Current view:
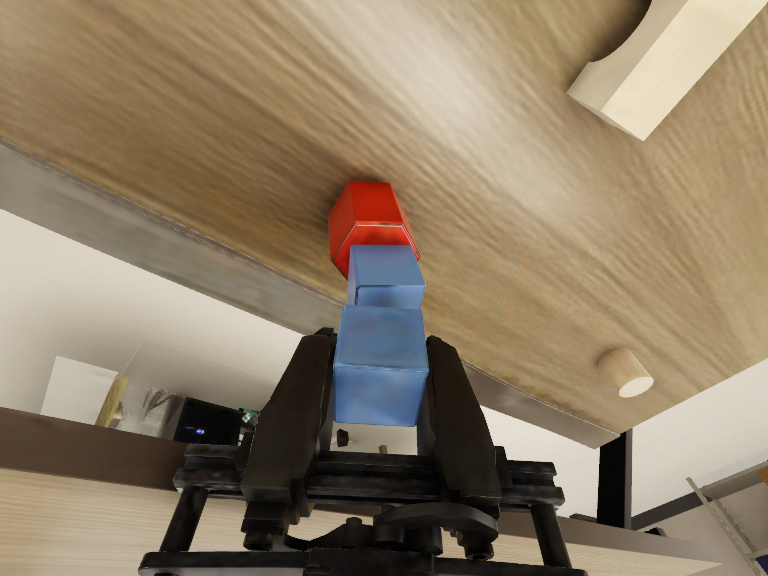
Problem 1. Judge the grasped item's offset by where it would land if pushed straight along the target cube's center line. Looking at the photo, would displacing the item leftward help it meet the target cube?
No
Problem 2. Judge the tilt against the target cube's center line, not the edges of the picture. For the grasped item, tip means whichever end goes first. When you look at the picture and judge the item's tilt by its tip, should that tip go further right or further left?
The tip should go further left.
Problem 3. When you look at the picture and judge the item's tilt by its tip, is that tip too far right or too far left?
The tip is too far right.
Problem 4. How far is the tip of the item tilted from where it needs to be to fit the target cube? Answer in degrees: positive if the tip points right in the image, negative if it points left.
+8°
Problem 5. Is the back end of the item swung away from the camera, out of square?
No
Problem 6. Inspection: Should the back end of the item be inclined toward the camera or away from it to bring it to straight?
The back end should be inclined 6° away from the camera.
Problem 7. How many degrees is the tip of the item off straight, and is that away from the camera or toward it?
6°, away from the camera
